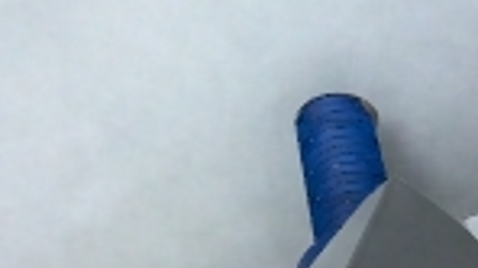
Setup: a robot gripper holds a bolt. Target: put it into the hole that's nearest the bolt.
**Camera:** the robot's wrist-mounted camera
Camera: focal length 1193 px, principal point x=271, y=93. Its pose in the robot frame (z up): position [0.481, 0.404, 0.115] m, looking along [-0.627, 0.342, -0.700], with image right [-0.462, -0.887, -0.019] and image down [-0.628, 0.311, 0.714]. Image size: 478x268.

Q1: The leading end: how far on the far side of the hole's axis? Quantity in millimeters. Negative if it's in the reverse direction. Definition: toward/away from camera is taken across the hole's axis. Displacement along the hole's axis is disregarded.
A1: -3.4

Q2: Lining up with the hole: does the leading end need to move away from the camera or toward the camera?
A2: away

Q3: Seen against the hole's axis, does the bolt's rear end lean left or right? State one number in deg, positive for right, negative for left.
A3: 6

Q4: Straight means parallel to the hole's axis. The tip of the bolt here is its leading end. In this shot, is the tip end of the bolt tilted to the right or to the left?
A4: It's tilted to the left.

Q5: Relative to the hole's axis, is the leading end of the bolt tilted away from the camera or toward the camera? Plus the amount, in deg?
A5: away, 5 degrees

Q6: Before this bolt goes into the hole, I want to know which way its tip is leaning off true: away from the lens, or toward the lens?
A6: Away from the lens

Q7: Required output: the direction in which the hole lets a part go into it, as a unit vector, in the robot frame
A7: [0.00, 0.00, -1.00]

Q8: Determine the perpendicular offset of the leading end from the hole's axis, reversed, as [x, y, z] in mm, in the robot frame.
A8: [-3.2, 1.1, 0.0]

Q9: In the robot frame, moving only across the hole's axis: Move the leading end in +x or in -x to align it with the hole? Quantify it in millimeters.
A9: -x, 3.2 mm

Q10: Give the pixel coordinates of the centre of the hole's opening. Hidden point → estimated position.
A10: x=337, y=123

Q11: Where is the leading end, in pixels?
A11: x=334, y=124

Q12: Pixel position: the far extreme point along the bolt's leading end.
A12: x=335, y=153

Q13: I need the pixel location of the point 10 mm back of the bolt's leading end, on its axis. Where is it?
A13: x=347, y=190

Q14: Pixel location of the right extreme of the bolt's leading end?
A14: x=373, y=121

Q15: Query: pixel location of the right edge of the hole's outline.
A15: x=378, y=122

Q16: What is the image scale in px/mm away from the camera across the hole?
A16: 6.2

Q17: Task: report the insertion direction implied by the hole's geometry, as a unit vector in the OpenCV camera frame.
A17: [0.02, -0.71, 0.70]

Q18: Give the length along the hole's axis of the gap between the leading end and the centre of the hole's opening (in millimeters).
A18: 3.5 mm

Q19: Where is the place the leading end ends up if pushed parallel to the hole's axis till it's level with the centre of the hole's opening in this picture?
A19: x=333, y=101

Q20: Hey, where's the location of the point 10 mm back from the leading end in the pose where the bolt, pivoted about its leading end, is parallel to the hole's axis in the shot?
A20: x=336, y=197
